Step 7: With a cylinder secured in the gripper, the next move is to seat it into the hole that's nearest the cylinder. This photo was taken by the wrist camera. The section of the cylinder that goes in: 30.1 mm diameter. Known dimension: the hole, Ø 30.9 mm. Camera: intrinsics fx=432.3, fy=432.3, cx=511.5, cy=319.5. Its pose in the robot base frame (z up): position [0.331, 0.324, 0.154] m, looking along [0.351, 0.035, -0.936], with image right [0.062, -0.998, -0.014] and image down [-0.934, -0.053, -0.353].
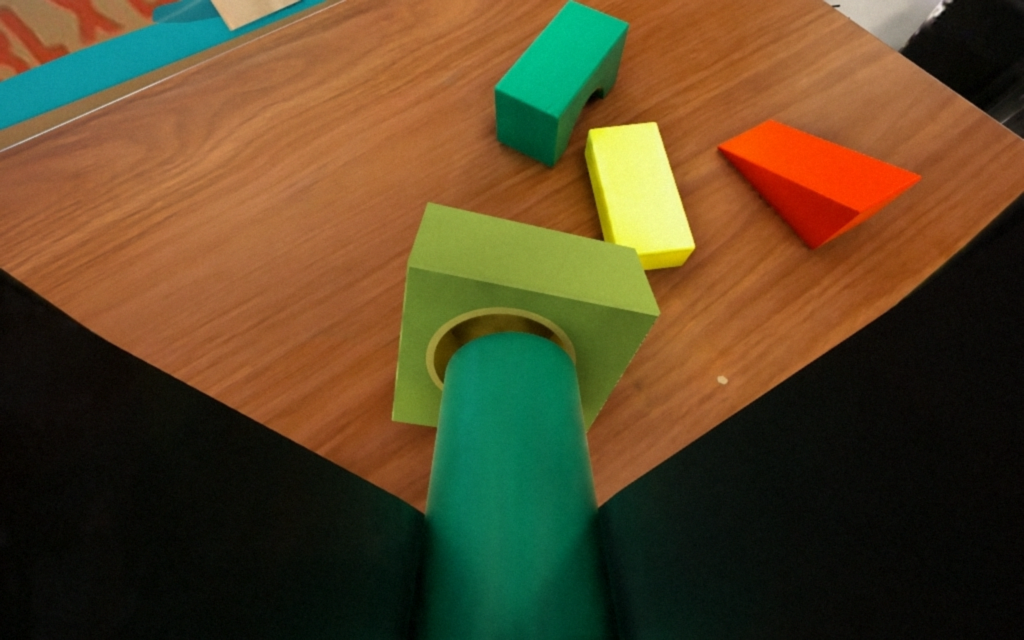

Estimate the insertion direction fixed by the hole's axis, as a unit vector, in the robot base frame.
[0.88, 0.06, -0.47]

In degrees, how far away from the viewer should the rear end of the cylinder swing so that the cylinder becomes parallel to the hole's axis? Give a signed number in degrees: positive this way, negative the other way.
-0.6

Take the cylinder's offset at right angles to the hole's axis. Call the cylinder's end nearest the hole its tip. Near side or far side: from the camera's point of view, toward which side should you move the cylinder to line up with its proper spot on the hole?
Near side

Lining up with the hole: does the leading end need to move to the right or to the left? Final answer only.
Left

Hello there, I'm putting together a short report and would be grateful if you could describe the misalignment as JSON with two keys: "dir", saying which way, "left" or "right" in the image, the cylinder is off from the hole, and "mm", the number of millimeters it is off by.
{"dir": "right", "mm": 2.3}

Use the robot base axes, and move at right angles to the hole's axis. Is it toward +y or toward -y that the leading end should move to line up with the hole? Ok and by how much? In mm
+y, 2.3 mm

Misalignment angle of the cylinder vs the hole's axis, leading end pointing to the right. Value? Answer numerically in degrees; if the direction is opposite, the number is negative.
-0.5

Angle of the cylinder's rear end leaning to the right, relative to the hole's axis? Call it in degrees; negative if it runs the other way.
0.5
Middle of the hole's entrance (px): [500, 365]
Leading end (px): [510, 377]
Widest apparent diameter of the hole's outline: 134 px
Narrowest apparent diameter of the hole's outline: 93 px
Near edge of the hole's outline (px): [501, 313]
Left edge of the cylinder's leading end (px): [445, 376]
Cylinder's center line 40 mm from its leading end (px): [511, 567]
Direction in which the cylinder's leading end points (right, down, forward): [0.00, -0.67, 0.74]
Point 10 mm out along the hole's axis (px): [499, 400]
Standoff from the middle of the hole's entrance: 1.6 mm
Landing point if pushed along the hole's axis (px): [510, 371]
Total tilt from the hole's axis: 0.8 degrees
